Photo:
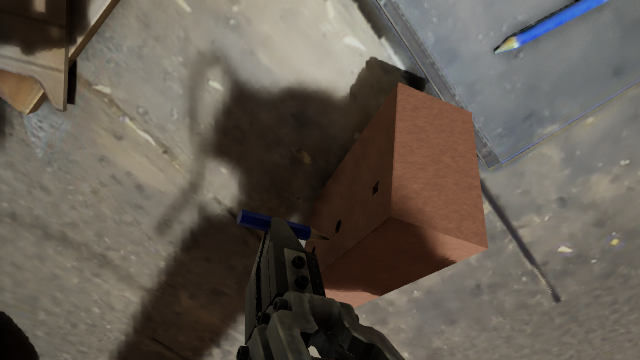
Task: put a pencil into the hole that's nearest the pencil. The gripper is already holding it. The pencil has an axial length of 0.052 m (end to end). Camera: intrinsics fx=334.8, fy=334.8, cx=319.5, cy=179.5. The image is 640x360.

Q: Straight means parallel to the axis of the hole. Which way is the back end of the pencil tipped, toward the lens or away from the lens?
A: Toward the lens

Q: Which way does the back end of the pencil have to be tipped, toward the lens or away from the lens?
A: Away from the lens

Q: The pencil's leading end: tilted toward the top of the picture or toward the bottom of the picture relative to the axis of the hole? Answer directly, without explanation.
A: Up

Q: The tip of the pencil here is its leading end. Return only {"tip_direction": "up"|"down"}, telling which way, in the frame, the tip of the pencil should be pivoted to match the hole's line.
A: {"tip_direction": "down"}

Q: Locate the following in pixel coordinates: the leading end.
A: x=328, y=238

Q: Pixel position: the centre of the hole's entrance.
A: x=338, y=226

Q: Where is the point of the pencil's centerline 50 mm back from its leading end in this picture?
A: x=243, y=217

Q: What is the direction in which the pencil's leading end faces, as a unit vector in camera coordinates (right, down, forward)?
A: [0.85, 0.28, 0.43]

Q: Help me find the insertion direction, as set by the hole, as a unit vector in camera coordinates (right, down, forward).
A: [0.93, 0.31, 0.18]

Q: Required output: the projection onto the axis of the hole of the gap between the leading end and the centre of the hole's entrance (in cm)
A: 0.2 cm

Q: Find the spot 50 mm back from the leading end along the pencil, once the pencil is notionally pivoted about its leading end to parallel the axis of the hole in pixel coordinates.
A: x=241, y=212

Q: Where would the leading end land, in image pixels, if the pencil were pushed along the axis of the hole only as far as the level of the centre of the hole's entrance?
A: x=332, y=240
